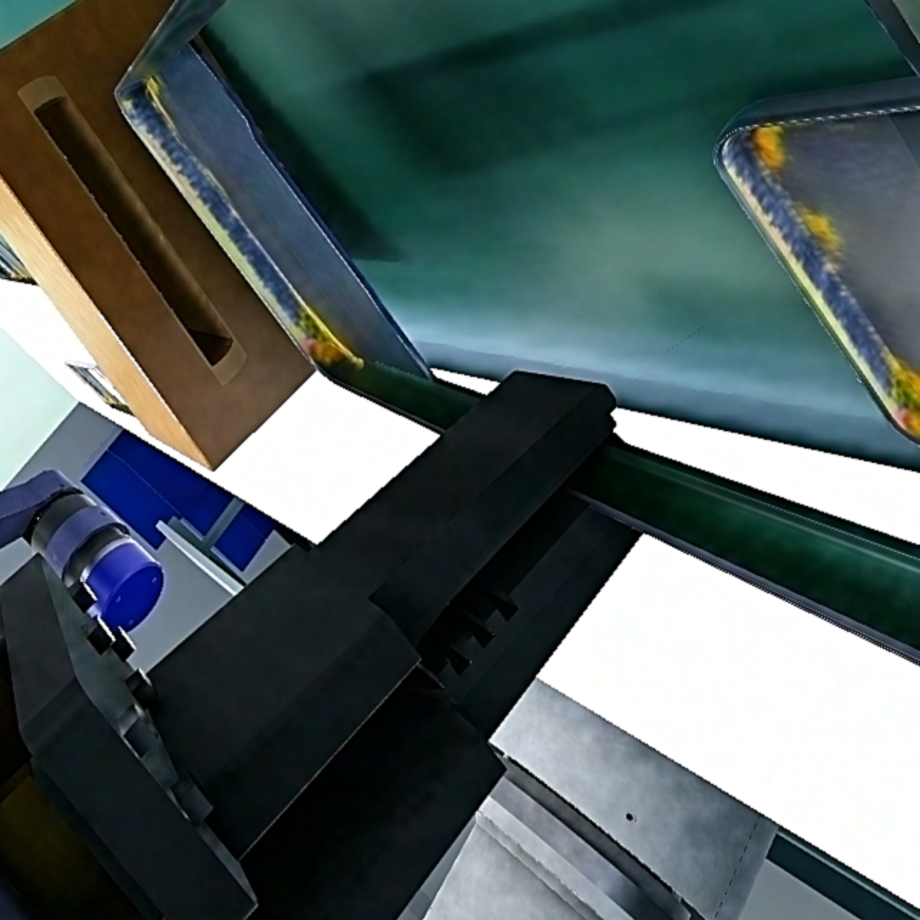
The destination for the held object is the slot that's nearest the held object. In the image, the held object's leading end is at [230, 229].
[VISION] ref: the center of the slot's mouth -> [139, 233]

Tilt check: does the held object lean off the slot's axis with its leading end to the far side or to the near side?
far side
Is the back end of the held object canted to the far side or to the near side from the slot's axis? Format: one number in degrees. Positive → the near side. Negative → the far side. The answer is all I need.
13
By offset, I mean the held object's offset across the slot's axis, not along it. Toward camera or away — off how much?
9.5 mm away from the camera.
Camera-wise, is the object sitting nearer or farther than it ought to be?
farther
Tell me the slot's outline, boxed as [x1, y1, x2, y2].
[32, 90, 237, 367]
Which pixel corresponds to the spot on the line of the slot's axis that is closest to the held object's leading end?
[190, 233]
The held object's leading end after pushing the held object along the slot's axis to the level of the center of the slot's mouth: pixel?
[175, 230]
